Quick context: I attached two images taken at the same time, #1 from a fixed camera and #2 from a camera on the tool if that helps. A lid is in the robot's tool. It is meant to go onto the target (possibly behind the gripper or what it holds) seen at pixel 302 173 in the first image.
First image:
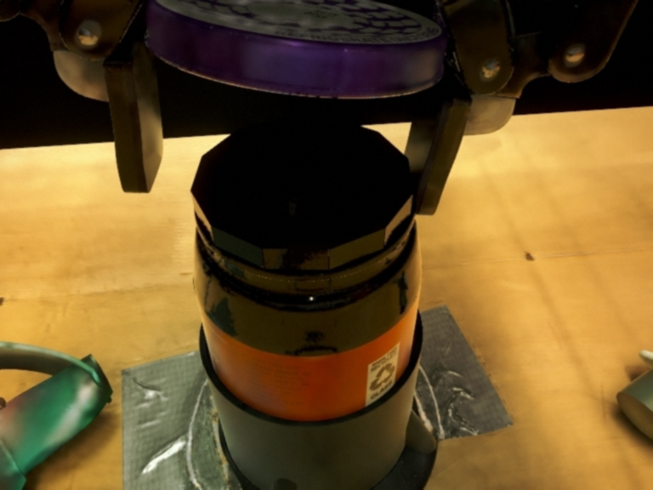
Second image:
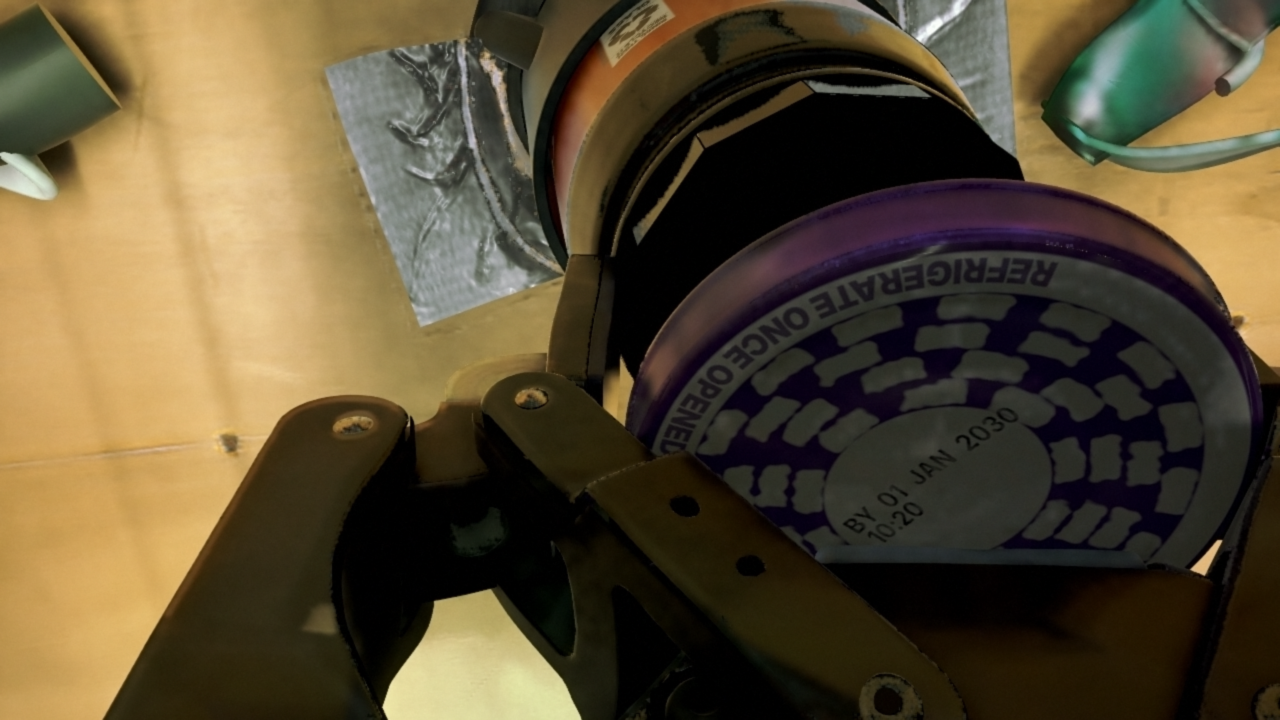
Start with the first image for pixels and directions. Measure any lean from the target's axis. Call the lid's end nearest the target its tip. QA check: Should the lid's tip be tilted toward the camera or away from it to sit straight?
The tip should be tilted 11° away from the camera.
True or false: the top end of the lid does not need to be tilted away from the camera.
True
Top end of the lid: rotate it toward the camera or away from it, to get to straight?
Toward
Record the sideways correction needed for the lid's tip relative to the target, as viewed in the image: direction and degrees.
Right, 8°
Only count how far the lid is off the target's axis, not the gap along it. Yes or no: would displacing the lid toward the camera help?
Yes
